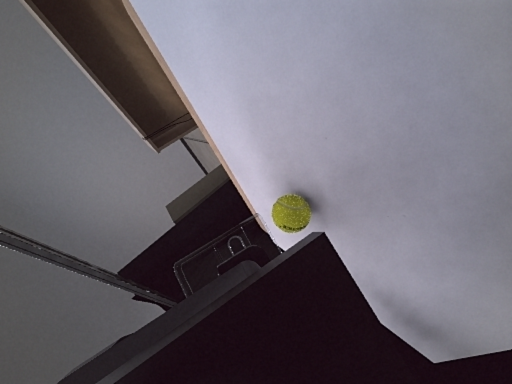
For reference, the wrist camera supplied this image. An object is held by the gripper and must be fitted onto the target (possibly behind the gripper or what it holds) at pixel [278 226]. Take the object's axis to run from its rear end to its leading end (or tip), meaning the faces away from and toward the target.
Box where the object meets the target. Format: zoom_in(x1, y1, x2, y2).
zoom_in(210, 190, 370, 350)
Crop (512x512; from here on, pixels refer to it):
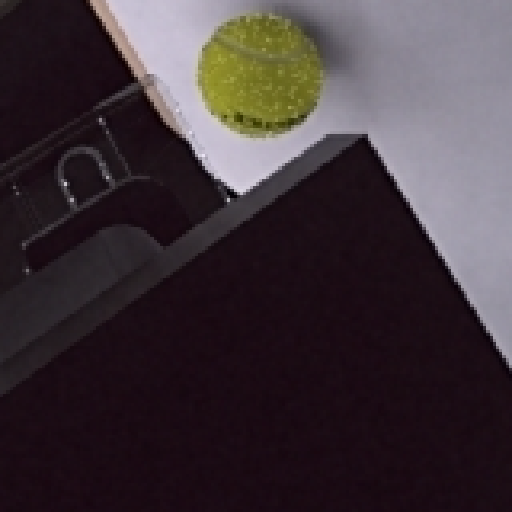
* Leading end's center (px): (158, 185)
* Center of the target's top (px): (220, 116)
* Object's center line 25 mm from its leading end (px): (113, 214)
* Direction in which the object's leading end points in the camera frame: [0.85, -0.46, 0.26]
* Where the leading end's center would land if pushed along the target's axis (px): (221, 115)
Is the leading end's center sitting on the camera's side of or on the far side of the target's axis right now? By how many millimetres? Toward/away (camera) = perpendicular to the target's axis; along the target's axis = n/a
Can't tell exactly from this view: somewhere between 10.0 mm to the camera's side and 15.0 mm to the far side. A closer look or another angle would help.
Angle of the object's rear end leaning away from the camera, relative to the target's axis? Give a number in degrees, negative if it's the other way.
0
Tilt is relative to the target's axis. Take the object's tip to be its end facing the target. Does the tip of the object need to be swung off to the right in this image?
No.
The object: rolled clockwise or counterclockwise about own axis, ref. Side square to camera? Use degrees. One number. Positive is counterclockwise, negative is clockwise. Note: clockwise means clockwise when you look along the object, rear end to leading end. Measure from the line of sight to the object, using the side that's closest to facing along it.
-11
